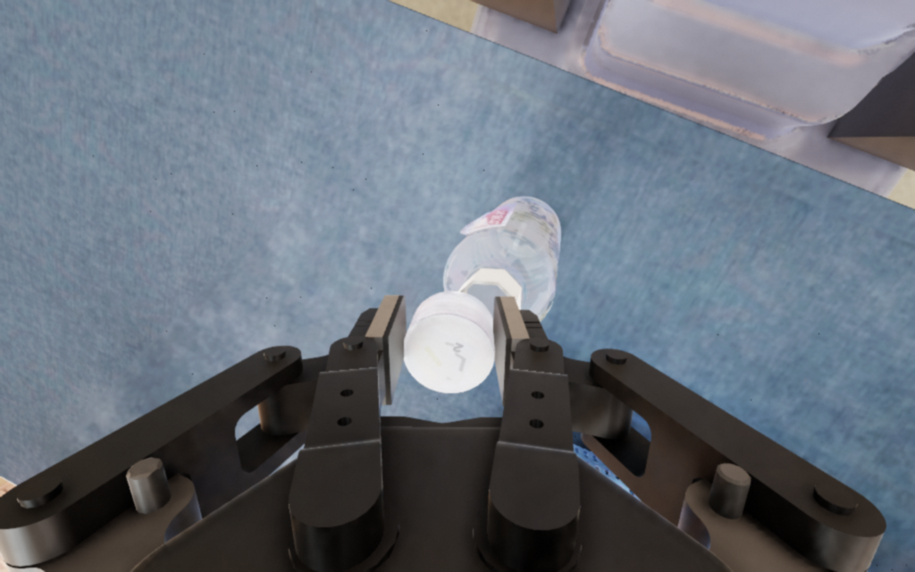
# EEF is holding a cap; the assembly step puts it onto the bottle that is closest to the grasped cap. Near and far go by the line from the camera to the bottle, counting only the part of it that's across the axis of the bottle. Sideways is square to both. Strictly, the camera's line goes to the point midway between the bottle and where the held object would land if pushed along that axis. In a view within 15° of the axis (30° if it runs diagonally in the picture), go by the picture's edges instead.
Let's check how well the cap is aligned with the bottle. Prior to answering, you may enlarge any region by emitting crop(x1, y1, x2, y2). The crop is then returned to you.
crop(310, 220, 520, 430)
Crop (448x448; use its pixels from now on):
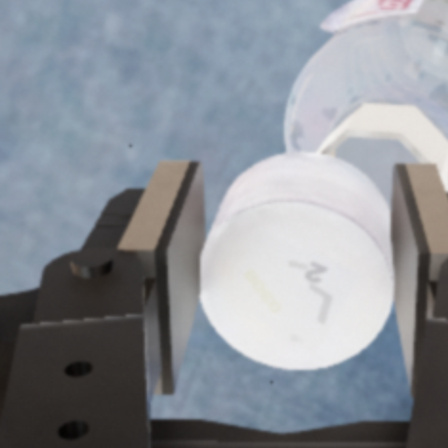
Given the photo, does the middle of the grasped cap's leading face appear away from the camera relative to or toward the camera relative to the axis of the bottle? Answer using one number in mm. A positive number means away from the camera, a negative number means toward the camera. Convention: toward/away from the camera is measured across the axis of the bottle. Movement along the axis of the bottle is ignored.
9.1
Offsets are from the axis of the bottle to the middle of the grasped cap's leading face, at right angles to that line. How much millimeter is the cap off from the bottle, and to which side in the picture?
7.6 mm to the left
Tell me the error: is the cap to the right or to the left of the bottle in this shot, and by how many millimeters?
To the left, 7.6 millimeters
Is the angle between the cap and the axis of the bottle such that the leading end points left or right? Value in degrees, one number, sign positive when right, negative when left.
-10
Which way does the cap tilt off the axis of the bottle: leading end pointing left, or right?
left
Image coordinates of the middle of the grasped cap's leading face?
(305, 230)
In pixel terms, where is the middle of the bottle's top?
(372, 194)
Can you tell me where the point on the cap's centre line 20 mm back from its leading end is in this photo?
(295, 286)
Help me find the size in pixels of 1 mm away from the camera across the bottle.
4.8
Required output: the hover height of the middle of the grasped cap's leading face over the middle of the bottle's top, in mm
8.9 mm
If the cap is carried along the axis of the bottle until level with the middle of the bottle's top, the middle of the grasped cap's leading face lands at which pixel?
(316, 212)
